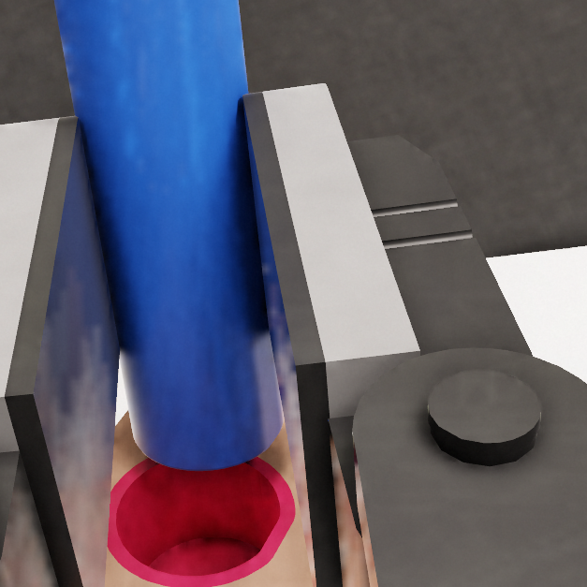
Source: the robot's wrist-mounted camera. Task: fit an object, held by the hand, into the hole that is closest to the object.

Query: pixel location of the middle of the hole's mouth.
[197, 511]
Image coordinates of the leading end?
[208, 429]
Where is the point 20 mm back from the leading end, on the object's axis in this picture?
[181, 241]
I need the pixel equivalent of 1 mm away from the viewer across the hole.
8.1
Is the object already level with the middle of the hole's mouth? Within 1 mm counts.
no
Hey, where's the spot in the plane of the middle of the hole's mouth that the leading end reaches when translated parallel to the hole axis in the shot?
[213, 460]
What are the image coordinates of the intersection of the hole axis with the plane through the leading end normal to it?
[192, 480]
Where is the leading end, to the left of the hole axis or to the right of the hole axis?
right
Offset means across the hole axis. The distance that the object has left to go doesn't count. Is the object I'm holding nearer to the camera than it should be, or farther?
It's farther than it should be.
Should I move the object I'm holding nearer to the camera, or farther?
I should move it nearer.
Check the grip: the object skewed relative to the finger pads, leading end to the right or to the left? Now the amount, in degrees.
0°
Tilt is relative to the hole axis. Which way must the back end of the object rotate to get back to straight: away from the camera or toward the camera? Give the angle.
Toward the camera, 6°
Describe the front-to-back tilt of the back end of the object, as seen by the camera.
Leaning away from the camera
